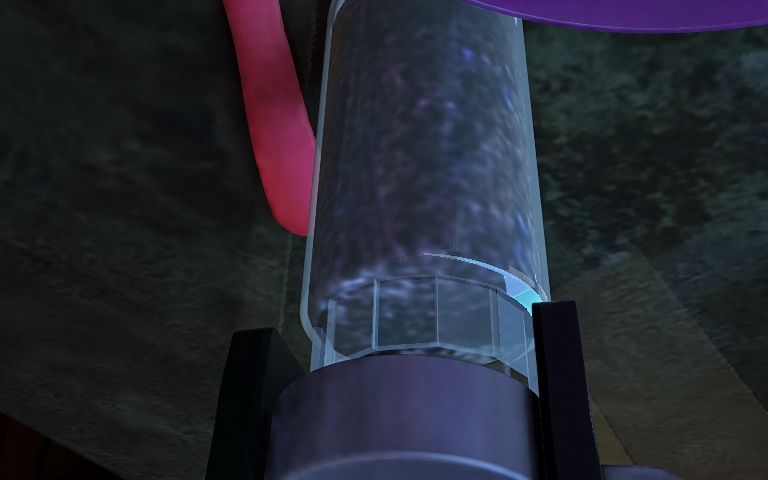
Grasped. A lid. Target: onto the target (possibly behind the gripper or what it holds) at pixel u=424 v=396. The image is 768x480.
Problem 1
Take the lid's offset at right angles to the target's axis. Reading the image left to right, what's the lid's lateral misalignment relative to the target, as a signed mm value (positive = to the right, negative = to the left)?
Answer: -2.3 mm
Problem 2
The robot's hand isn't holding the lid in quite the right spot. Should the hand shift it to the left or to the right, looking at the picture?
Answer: It should shift it to the right.
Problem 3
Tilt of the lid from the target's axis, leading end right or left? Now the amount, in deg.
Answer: right, 1°
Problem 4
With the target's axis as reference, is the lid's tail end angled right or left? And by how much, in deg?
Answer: left, 1°
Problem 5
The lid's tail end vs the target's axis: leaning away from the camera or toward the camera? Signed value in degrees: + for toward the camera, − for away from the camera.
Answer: 4
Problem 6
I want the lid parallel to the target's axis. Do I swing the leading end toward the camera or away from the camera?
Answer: toward
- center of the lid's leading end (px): (410, 424)
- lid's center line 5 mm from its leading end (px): (409, 454)
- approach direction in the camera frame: [0.03, -0.82, 0.57]
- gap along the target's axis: 4.8 mm
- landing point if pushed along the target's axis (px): (410, 395)
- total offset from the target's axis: 2.3 mm
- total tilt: 4°
